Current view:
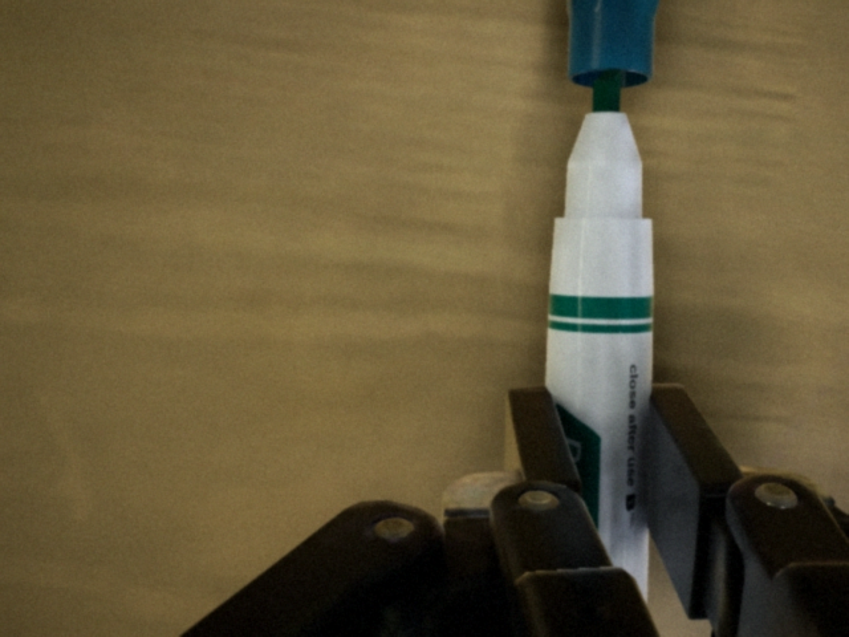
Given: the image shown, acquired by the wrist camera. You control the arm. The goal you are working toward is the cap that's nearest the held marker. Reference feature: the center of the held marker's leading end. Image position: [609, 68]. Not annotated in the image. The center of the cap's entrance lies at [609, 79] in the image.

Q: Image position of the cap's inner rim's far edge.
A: [609, 88]

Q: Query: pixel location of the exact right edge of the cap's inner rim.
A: [648, 79]

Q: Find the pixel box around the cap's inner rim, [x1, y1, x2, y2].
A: [571, 69, 648, 88]

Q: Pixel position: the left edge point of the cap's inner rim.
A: [571, 79]

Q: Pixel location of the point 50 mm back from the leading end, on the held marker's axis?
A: [600, 371]

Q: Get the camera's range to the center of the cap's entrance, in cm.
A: 18.1 cm

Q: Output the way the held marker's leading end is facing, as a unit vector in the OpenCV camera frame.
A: [0.01, -1.00, -0.08]

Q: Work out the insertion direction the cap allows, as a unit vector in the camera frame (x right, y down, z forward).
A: [0.04, -1.00, 0.00]

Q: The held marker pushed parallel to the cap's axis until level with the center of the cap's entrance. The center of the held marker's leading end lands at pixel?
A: [609, 64]

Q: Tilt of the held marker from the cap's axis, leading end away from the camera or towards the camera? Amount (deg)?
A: Towards, 5°

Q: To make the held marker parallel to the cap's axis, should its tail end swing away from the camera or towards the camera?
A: Towards

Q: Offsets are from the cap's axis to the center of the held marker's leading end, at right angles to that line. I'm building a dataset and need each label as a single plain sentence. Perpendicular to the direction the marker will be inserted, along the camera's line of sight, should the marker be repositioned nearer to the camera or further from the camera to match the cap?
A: It should be repositioned further from the camera.
